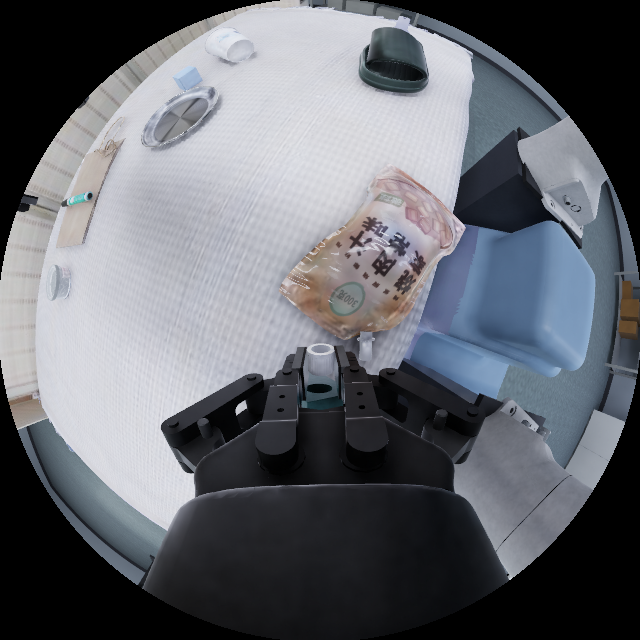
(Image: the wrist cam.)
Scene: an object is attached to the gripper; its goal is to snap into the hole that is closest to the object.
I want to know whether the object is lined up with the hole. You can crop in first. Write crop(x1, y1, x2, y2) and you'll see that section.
crop(270, 350, 370, 450)
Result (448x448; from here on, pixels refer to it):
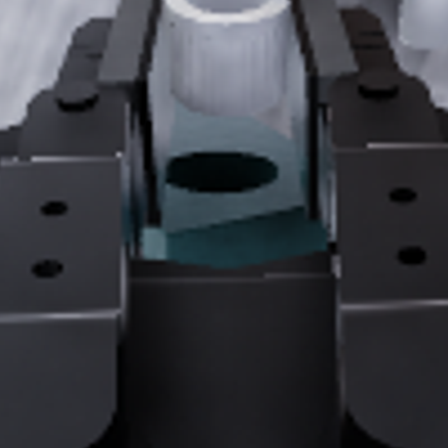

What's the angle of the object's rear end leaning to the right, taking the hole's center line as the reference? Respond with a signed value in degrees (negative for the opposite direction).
-1

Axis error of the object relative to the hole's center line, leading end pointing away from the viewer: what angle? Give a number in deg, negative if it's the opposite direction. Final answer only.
14
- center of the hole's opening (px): (218,170)
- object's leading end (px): (229,89)
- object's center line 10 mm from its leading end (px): (228,33)
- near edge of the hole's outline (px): (218,193)
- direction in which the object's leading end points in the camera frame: [0.01, 0.96, 0.29]
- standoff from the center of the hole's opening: 14.2 mm
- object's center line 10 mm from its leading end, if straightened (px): (229,28)
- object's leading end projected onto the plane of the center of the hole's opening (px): (228,172)
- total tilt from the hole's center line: 14 degrees
